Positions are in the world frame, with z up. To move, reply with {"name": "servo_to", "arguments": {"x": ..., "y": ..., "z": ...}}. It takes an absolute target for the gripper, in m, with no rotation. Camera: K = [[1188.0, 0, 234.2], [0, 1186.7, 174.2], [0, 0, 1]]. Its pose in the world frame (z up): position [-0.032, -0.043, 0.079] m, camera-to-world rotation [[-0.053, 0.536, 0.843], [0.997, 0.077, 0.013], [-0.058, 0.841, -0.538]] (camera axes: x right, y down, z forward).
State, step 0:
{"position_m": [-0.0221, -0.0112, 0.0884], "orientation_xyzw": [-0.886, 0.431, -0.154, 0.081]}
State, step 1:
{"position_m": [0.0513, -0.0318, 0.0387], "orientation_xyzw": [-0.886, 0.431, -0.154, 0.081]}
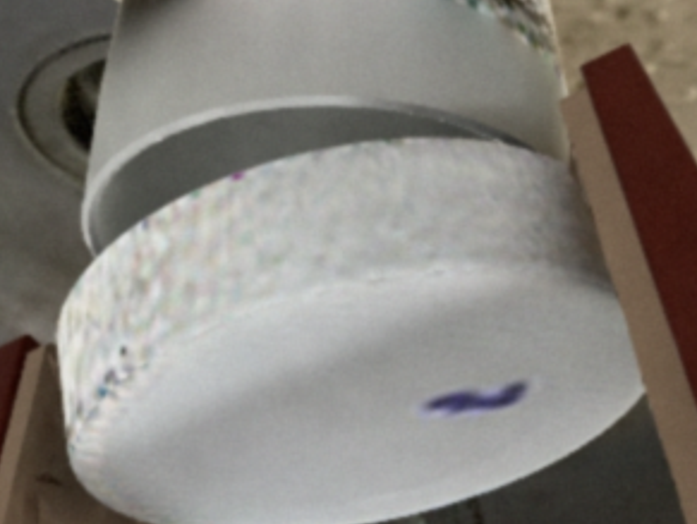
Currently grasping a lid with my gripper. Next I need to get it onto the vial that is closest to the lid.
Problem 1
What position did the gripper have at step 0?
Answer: [-0.0221, -0.0112, 0.0884]
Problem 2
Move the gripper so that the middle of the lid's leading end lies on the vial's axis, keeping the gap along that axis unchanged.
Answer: {"name": "servo_to", "arguments": {"x": 0.0516, "y": -0.0328, "z": 0.0387}}
